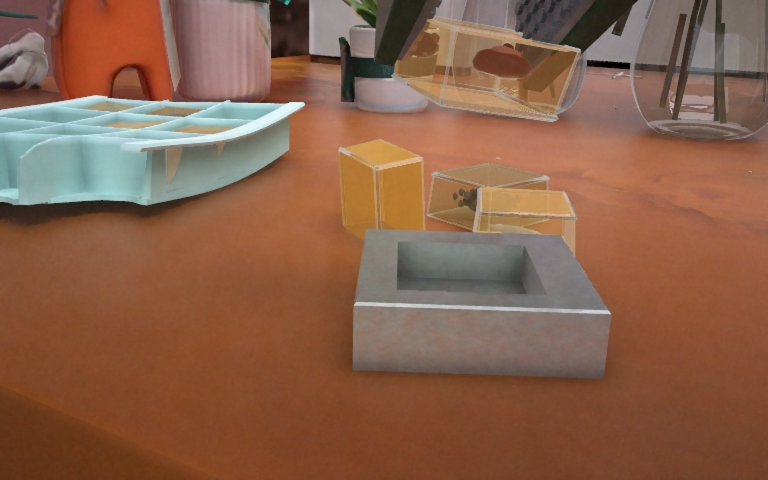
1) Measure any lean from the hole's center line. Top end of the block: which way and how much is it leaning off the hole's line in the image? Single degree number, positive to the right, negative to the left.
9.4°

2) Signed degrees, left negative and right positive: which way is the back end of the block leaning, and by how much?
+9.4°

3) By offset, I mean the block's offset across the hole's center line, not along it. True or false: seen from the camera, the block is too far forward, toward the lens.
False

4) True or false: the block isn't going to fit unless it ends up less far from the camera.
True

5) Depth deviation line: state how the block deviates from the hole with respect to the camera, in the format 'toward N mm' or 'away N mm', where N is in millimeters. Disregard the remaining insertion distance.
away 4 mm

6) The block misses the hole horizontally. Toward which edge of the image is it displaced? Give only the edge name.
left
